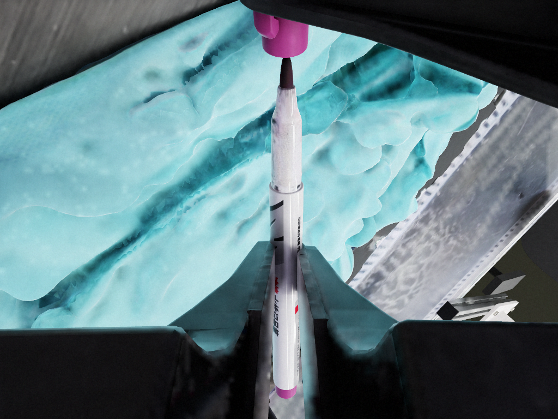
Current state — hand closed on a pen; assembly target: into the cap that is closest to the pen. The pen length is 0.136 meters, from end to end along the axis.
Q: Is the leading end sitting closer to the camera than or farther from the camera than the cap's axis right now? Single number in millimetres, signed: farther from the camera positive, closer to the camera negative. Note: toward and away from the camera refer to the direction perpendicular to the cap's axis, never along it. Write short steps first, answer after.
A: Leading end at [286, 56], cap at [284, 45]
Gap along the axis ≈ 2.7 mm
Pushed straight in, it lands at [286, 45]
Its miss has a component of 0.1 px closer to the camera
Scale that way ≈ 2.3 px/mm
Offset = 0.1 / 2.3 = 0.0 mm
Answer: 0.0
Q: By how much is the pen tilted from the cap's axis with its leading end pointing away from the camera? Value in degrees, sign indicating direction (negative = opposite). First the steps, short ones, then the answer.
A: Leading end at [286, 56]
50 mm back along its center line: [286, 222]
If it were straight, that would be at [286, 193]
The difference has a component of 33.0 px closer to the camera
At about 2.44 px/mm, that's 33.0 / 2.44 = 13.5 mm
Its back end leans asin(13.5 / 50) = 16° that way, so its leading end points farther from the camera
Answer: 16
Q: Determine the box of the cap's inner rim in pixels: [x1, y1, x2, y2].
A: [265, 35, 304, 56]
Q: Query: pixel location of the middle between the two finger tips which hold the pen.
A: [285, 239]
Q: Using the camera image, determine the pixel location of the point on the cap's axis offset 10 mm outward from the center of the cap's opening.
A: [285, 81]
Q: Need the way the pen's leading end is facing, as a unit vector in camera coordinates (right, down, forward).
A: [-0.01, -0.82, -0.57]
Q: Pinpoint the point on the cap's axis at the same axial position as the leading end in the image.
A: [284, 56]
